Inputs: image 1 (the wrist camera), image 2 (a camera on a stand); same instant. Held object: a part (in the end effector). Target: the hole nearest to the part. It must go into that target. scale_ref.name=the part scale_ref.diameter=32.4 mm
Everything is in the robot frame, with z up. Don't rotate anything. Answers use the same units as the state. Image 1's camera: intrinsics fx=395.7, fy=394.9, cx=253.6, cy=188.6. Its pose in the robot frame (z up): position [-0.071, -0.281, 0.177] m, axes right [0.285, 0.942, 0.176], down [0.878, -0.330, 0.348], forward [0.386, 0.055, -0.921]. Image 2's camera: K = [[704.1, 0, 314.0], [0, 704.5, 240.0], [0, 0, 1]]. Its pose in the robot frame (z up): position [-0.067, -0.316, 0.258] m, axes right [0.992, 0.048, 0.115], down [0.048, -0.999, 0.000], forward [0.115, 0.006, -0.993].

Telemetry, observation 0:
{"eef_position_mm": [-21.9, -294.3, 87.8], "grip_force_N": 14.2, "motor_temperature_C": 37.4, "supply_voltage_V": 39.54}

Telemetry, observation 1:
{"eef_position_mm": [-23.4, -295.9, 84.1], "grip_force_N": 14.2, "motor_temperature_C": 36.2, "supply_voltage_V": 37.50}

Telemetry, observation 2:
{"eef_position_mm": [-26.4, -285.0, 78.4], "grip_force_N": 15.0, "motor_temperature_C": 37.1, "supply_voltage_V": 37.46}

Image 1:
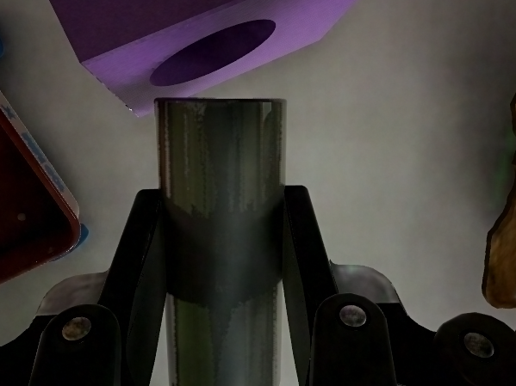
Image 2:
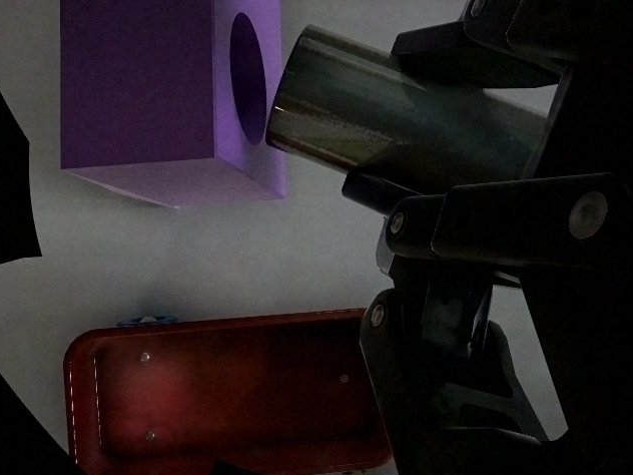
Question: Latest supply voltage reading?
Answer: 37.46 V
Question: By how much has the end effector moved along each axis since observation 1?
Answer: [-3.0, 10.9, -5.7]
